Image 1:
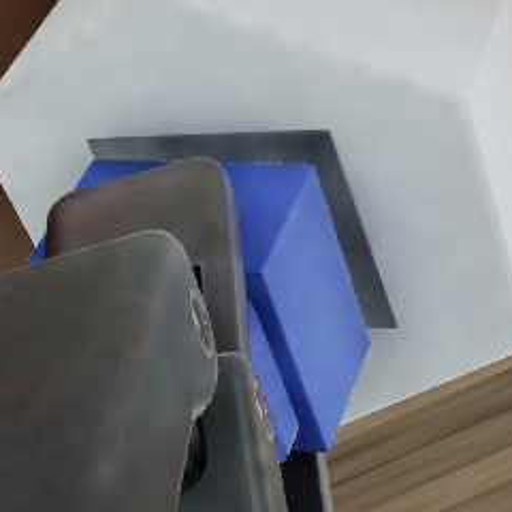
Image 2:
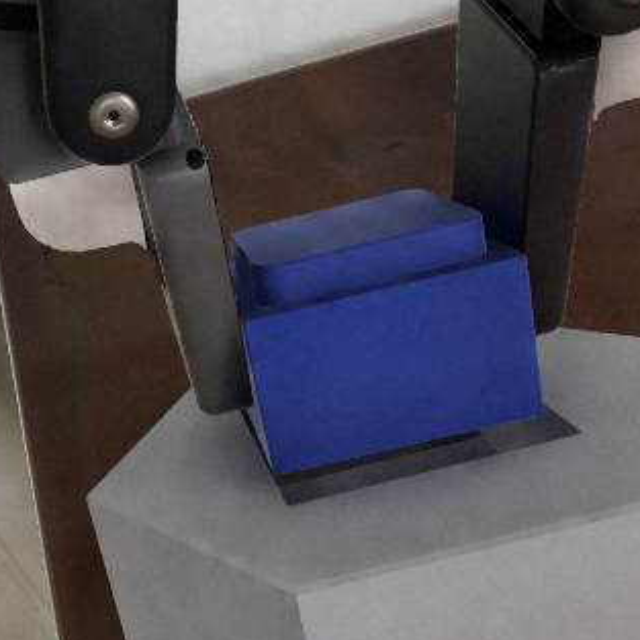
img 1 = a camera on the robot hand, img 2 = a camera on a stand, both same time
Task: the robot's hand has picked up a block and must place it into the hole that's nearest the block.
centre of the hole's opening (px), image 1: x=243, y=234
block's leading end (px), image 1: x=233, y=251
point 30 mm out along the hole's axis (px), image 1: x=160, y=408
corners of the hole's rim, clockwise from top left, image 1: x=85, y=138, x=328, y=129, x=398, y=328, x=173, y=321
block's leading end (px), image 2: x=374, y=403
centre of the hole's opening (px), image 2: x=389, y=417
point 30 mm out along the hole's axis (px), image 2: x=351, y=187
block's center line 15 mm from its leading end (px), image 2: x=355, y=291
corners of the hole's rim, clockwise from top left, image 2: x=237, y=405, x=469, y=347, x=583, y=433, x=287, y=506
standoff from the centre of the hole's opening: 1.9 mm
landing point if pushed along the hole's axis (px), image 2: x=377, y=416
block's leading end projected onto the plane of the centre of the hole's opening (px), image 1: x=238, y=241

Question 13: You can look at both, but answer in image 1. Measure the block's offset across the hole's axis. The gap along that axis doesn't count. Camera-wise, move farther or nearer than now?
Nearer

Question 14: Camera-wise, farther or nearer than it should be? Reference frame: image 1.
Farther

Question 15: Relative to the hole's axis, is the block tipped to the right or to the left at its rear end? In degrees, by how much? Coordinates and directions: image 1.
1° left

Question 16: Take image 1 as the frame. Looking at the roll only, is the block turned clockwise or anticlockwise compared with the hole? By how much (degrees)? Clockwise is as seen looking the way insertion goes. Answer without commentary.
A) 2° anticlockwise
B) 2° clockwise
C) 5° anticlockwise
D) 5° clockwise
B

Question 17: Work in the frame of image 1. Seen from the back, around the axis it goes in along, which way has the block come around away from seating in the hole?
Clockwise

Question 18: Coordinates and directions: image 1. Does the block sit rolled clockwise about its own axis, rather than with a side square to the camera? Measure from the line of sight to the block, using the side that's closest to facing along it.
no

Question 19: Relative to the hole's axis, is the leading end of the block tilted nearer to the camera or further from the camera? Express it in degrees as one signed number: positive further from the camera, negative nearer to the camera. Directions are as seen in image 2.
-2

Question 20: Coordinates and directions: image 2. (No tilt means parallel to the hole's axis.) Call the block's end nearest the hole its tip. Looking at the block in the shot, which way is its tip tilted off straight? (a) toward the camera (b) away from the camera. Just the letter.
a

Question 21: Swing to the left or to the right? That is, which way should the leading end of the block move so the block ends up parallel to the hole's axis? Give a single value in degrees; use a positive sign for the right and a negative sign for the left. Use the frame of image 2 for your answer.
0
